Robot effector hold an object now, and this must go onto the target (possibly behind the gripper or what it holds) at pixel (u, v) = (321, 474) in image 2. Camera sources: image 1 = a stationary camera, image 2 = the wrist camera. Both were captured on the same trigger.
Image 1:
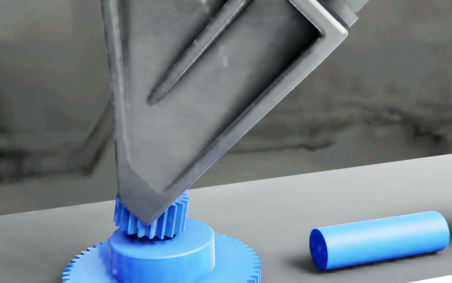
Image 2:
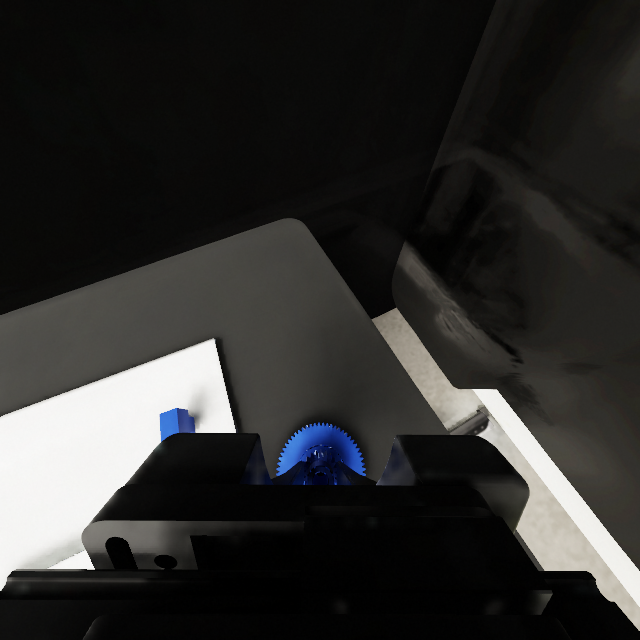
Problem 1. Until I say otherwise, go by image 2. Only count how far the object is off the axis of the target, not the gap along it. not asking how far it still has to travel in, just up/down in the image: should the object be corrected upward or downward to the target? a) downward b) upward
a
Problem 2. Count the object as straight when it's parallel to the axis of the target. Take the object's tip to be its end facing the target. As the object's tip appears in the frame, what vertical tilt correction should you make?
Tip tilted down
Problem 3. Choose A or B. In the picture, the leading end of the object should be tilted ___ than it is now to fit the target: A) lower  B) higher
A
